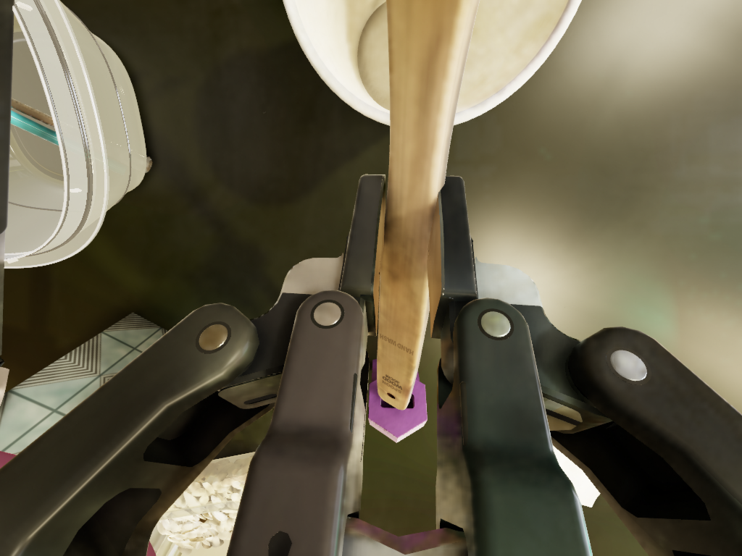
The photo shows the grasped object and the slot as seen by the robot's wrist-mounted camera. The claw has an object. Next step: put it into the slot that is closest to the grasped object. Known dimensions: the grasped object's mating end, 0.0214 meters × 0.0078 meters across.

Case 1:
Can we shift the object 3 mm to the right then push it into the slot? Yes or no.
No. Tilt the object's tail end 4° toward the bottom of the picture, pivoting on its leading end. Turn it 29° anticlockwise, as seen from its tail end. Then make that move, and slide it straight in.

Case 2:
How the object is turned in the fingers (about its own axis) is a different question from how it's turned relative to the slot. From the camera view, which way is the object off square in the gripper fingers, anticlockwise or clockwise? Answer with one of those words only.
clockwise
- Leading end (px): (393, 400)
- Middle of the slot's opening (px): (397, 400)
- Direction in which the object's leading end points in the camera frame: [0.03, 0.62, 0.78]

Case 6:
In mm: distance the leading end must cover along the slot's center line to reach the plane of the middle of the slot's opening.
Unclear when looking along the axis: about 0 to 18 mm. A look from the side would help.
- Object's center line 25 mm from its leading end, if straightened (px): (393, 391)
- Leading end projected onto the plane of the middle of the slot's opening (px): (393, 400)
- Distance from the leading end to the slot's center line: 3 mm
